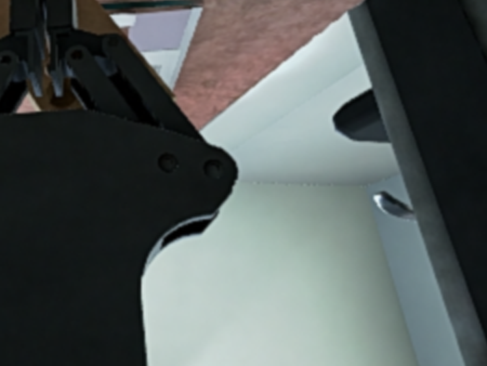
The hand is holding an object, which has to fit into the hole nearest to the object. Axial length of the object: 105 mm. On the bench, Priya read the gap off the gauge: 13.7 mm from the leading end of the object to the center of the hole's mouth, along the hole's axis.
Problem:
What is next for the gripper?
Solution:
Swing the object's tail end 9° closer to the camera, pivoting on its leading end. Shift the object 2.6 mm closer to the camera. Then slide it straight in.
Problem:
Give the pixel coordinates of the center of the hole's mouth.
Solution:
[61, 92]
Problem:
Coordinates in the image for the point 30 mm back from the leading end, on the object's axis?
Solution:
[46, 16]
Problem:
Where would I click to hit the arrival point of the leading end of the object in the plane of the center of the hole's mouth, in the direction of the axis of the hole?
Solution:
[61, 86]
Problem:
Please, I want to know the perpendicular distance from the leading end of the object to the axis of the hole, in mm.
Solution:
2.6 mm
